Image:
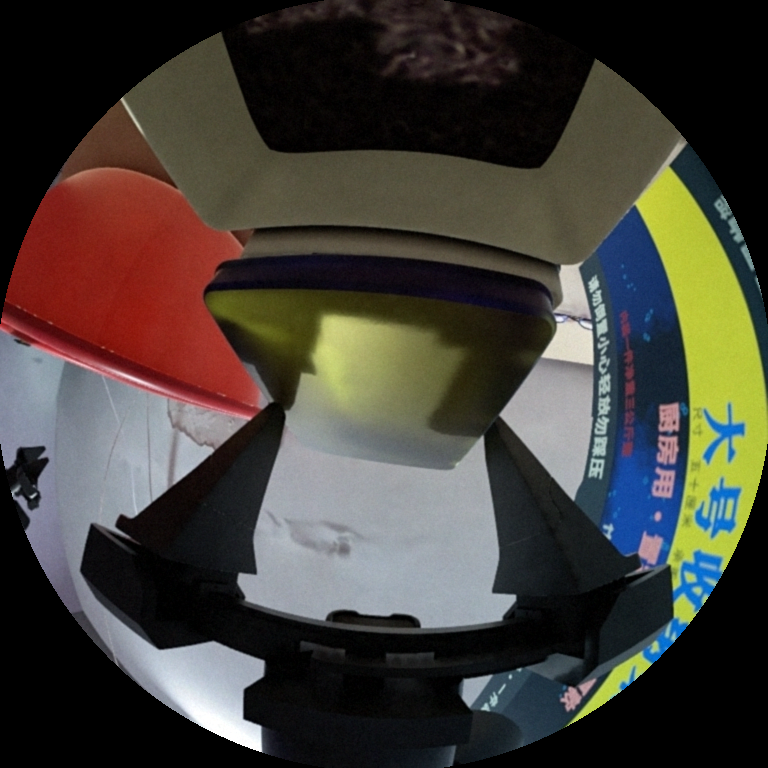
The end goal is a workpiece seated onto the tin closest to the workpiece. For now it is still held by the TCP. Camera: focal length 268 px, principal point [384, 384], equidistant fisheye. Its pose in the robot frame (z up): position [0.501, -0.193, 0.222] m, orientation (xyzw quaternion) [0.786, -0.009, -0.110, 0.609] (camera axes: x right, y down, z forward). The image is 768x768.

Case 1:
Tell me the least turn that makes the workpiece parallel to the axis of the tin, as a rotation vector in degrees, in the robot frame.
[18, -3, 0]

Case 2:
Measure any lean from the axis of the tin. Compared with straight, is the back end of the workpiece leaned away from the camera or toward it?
Toward the camera

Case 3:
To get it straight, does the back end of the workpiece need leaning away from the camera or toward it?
Away from the camera

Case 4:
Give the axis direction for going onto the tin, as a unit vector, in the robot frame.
[0.00, 0.00, -1.00]

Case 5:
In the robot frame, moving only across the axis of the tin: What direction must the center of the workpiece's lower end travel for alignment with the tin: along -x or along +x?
+x

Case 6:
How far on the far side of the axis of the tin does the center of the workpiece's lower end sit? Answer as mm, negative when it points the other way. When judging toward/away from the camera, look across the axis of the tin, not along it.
-1.0

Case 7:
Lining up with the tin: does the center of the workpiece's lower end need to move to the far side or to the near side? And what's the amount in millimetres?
far side, 1.0 mm

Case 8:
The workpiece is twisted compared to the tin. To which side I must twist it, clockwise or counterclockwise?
Clockwise

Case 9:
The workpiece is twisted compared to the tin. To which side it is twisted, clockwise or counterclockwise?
Counterclockwise

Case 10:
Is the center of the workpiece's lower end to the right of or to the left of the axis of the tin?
left

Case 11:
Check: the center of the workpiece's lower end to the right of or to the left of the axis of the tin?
left

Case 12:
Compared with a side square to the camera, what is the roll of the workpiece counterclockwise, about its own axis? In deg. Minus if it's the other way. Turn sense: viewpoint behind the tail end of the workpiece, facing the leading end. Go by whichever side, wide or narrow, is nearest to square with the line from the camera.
8
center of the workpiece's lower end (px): [376, 394]
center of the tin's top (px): [394, 350]
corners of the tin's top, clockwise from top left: [230, 251], [573, 293], [461, 394], [327, 374]
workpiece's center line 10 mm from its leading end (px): [372, 416]
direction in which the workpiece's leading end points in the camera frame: [0.16, -0.83, 0.53]
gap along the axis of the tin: 20.6 mm
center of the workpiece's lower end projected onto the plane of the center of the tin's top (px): [384, 348]
